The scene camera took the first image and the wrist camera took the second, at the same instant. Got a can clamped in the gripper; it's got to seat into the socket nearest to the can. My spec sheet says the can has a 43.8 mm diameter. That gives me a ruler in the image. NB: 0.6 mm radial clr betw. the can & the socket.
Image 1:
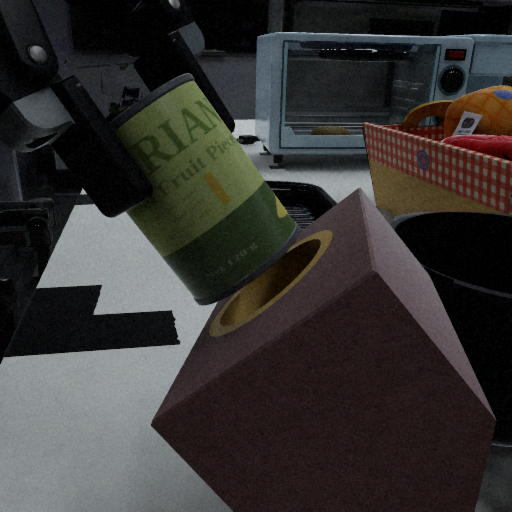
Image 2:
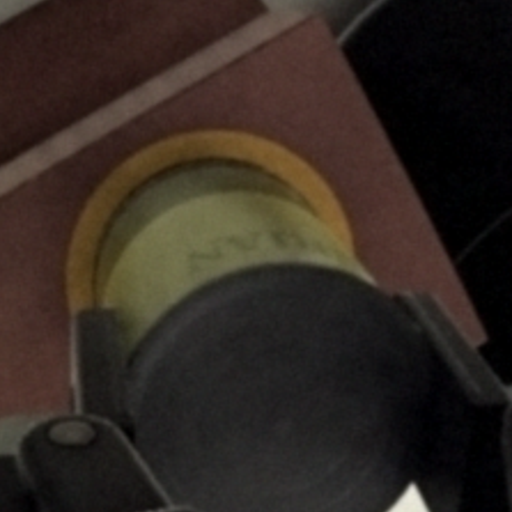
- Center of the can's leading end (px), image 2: (214, 280)
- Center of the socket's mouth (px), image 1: (269, 281)
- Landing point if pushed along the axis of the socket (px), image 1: (265, 284)
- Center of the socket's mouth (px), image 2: (213, 276)
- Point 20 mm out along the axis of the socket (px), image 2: (230, 302)
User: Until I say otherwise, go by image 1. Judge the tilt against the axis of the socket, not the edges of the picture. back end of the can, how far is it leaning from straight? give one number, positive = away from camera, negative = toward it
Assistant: -4.1°
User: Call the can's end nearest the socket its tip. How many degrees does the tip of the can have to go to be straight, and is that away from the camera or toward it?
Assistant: 4.1°, toward the camera
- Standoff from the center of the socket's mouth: 9.3 mm
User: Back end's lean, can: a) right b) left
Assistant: a
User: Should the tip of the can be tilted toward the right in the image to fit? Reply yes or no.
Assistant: yes
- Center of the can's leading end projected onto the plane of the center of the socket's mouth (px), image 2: (207, 269)
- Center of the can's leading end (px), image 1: (248, 264)
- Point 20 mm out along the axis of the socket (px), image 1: (232, 237)
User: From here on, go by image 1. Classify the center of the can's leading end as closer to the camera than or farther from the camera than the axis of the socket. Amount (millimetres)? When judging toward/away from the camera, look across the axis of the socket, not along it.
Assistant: Farther, 0.4 mm
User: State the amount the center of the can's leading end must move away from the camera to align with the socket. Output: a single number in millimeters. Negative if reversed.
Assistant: -0.4
